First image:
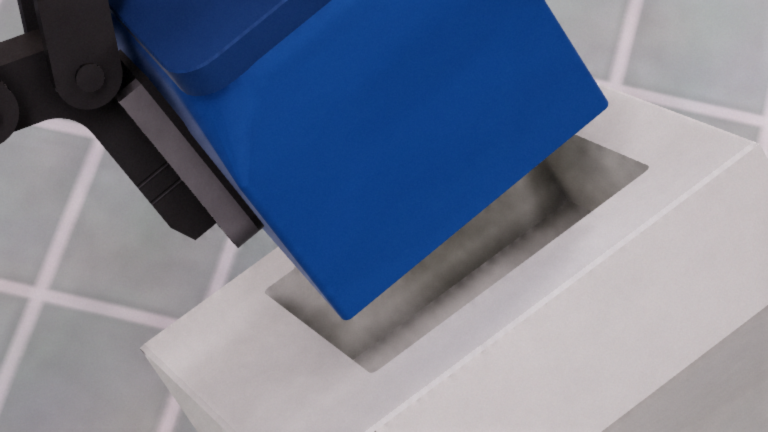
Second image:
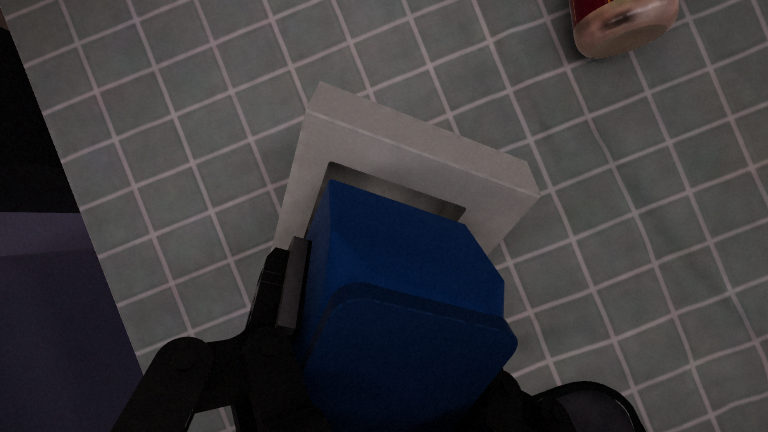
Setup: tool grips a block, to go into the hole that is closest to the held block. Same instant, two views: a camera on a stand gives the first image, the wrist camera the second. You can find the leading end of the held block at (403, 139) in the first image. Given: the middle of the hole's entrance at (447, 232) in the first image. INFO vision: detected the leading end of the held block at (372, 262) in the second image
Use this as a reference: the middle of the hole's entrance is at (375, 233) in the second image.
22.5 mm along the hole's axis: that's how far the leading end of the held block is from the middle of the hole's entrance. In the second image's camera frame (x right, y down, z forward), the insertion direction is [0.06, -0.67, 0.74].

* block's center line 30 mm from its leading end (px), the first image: (327, 33)
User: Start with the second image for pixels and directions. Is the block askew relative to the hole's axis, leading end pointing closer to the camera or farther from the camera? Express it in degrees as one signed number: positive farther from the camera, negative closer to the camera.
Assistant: 14
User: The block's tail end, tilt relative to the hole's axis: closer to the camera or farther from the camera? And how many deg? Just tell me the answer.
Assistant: closer, 14°
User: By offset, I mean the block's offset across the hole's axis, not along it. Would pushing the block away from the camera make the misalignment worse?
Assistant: No
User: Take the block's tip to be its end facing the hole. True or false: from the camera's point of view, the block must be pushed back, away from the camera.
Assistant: True
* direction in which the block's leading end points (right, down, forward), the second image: [-0.15, -0.48, 0.86]
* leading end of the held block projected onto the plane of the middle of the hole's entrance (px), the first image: (461, 233)
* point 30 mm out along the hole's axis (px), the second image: (370, 283)
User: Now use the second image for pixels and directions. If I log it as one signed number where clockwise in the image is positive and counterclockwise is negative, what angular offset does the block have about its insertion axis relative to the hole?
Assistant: 4°
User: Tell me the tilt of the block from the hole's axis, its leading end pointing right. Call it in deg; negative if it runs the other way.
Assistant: -11
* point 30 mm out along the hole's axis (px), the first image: (370, 107)
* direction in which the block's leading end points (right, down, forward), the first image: [0.46, 0.63, 0.63]
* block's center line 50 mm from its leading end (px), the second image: (392, 357)
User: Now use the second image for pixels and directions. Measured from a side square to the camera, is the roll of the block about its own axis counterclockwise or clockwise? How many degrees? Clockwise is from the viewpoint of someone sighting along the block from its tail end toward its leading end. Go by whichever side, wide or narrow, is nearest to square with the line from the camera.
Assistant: clockwise, 33°
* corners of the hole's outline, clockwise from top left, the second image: (329, 160), (467, 208), (409, 286), (297, 255)
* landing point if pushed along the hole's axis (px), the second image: (376, 226)
